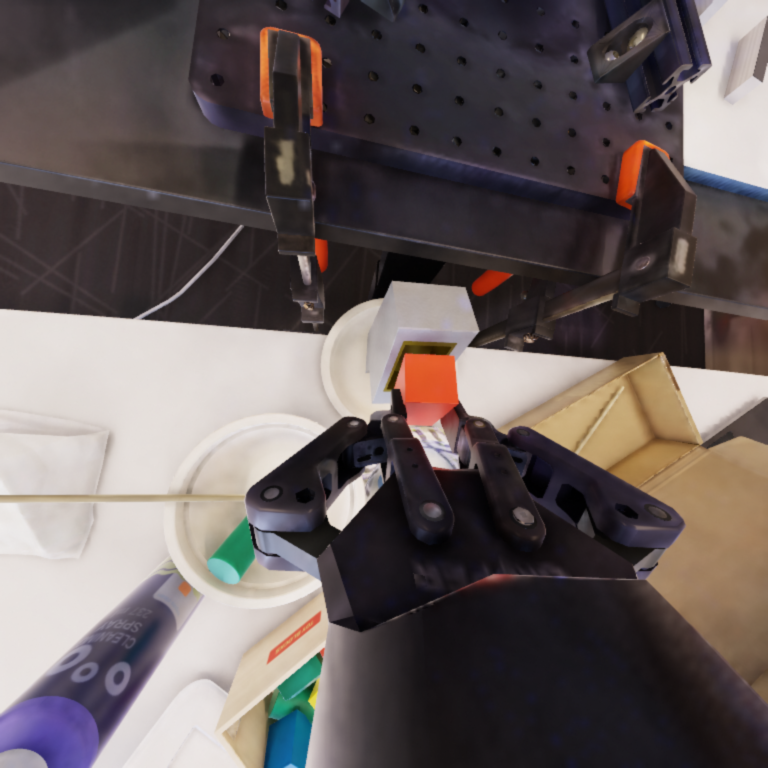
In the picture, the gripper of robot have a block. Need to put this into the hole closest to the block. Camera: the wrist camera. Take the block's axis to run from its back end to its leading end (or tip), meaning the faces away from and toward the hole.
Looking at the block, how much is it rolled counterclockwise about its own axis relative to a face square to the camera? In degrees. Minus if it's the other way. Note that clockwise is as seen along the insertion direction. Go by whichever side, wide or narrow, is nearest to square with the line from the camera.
-12.1
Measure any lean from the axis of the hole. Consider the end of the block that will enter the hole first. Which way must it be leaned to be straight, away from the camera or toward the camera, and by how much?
Away from the camera, 5.4°
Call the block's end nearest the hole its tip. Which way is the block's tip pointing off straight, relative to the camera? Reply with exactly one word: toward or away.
toward
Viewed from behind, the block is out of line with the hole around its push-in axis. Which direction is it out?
Counterclockwise
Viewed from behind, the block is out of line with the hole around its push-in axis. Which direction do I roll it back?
Clockwise
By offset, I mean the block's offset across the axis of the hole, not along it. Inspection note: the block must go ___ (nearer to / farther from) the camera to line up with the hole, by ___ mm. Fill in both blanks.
Farther from, 8.4 mm
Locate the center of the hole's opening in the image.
(415, 370)
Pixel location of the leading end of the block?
(419, 374)
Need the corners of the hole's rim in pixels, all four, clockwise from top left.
(405, 344), (452, 346), (422, 389), (386, 389)
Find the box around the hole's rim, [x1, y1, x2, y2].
[386, 344, 452, 389]
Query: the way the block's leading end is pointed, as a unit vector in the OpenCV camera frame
[0.01, -0.94, 0.35]
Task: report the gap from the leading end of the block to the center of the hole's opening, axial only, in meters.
0.0078
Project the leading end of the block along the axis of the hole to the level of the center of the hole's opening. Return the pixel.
(418, 364)
